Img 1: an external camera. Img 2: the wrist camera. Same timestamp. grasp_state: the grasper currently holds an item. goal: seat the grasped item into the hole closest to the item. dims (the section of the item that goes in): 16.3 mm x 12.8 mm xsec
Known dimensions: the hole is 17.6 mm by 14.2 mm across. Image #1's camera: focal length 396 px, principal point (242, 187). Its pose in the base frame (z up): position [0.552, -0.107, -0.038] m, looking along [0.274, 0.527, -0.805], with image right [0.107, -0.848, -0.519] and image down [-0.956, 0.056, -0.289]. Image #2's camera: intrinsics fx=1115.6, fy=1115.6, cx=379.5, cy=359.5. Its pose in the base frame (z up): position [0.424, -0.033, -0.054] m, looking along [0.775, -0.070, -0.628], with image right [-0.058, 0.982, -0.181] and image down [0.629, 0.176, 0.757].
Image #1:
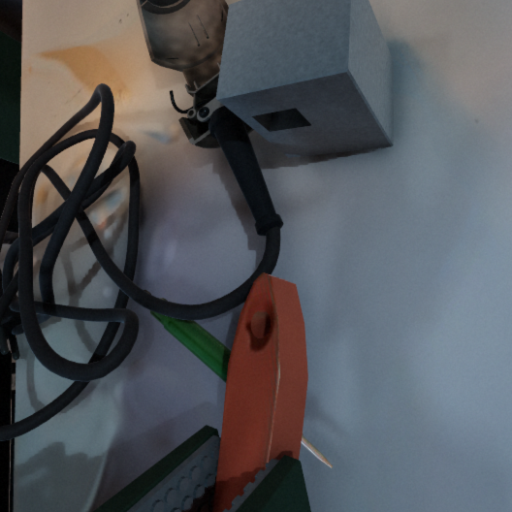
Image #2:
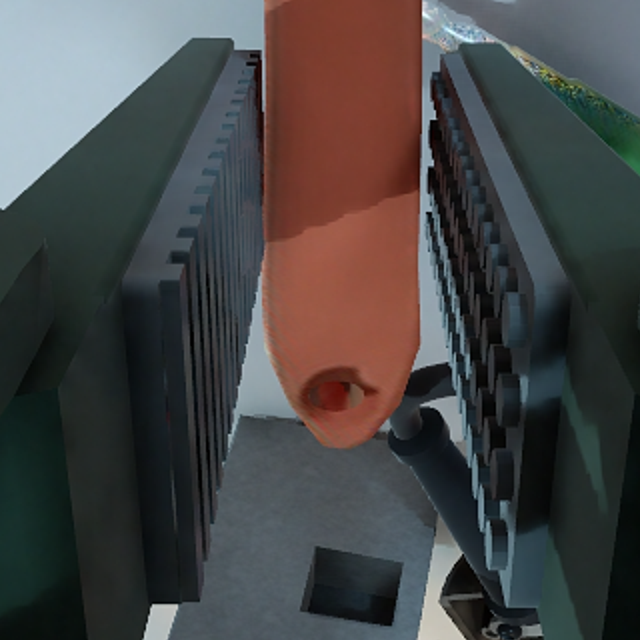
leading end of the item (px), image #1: (278, 276)
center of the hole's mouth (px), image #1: (281, 120)
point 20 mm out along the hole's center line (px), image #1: (277, 173)
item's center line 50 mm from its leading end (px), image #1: (252, 458)
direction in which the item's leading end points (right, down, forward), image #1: [0.17, -0.93, 0.33]
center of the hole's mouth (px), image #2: (352, 586)
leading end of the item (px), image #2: (340, 413)
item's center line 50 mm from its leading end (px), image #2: (356, 189)
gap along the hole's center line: 55 mm
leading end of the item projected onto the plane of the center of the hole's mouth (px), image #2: (331, 585)
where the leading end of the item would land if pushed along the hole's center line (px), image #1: (290, 118)
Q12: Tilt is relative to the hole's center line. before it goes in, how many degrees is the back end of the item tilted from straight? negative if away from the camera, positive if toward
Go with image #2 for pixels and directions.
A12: +5°
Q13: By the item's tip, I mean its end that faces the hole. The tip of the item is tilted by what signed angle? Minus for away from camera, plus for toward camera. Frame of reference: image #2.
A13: -5°
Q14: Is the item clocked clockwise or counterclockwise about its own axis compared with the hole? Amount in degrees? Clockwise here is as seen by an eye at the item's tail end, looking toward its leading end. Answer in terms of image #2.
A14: counterclockwise, 12 degrees
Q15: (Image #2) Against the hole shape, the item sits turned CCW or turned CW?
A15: CCW
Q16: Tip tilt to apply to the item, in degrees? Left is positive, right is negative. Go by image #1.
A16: +4°
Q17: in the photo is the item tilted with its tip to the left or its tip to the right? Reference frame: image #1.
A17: right
